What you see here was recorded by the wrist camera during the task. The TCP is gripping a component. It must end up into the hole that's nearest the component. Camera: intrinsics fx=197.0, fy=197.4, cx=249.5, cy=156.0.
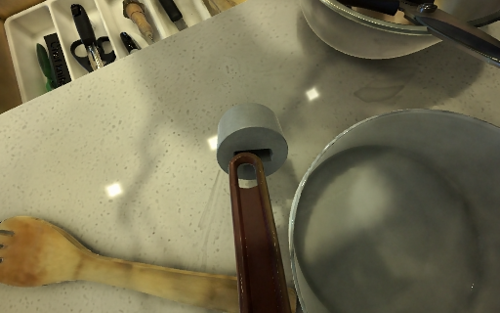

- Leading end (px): [243, 154]
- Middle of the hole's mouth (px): [252, 156]
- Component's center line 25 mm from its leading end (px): [248, 192]
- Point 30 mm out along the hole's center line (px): [258, 194]
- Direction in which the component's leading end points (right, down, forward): [-0.12, -0.83, 0.55]
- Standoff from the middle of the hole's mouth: 3 mm
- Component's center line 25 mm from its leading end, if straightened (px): [247, 186]
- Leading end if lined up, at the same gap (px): [253, 159]
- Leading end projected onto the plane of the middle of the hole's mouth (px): [243, 151]

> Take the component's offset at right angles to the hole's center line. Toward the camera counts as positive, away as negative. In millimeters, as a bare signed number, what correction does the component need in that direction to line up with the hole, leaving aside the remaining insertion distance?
-5

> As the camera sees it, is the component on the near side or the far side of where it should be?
the near side

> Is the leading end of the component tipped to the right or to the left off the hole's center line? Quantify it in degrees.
1° left

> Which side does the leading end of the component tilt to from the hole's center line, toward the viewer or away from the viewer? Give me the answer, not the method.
Toward

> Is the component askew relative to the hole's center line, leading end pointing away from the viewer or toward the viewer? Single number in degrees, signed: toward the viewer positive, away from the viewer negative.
14
